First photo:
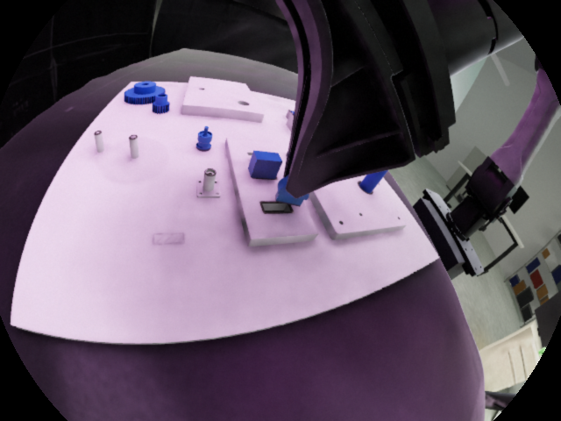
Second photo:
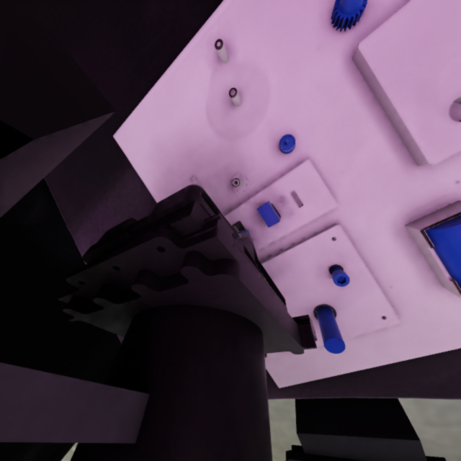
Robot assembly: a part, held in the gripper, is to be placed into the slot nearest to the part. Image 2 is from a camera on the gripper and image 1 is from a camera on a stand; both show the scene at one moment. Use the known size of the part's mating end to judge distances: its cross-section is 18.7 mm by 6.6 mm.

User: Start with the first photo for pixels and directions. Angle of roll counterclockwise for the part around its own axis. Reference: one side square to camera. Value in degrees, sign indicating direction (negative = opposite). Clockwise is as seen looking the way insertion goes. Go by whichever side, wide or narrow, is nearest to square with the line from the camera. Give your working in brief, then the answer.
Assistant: Across its leading end, its midline runs from (275, 198) to (299, 203)
Square to the camera, that would run from (276, 194) to (299, 206)
So it's rolled about 23° counterclockwise
Answer: 23
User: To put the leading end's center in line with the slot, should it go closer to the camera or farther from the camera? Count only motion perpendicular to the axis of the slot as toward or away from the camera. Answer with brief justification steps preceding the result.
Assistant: The first photo: leading end at (287, 200), slot at (277, 207)
The second photo: leading end at (247, 238), slot at (241, 232)
Let g be the gap along the axis, d the offset away from the first photo's camera, and s the offset to the right in the first photo
s ≈ 4.8 mm
In the first photo it looks 7.5 mm out along the axis: 0.74 g + 0.68 d - 0.02 s = 7.5
In the second photo it looks -0.5 mm out along the axis: 0.32 g - 0.62 d + 0.72 s = -0.5
Solving: g = 3.0 mm, d = 7.9 mm
Answer: closer
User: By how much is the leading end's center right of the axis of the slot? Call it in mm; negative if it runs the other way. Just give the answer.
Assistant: 4.8
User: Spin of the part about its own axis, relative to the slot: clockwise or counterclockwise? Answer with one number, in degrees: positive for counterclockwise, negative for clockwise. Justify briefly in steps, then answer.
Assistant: Across its leading end, its midline runs from (275, 198) to (299, 203)
Matched to the slot, that would run from (276, 200) to (298, 201)
So it's rolled about 15° clockwise
Answer: -15
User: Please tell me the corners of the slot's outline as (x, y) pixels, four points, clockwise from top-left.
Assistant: (261, 202), (287, 202), (291, 211), (265, 212)
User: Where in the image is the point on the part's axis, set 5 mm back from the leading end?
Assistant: (290, 196)
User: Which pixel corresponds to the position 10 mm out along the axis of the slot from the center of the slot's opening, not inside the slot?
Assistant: (281, 197)
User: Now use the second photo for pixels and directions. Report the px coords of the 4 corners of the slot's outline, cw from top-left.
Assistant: (233, 226), (239, 222), (249, 238), (243, 242)
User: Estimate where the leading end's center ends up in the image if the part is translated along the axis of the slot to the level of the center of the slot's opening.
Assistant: (248, 237)
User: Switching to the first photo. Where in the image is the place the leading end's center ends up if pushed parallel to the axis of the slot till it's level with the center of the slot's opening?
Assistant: (286, 203)
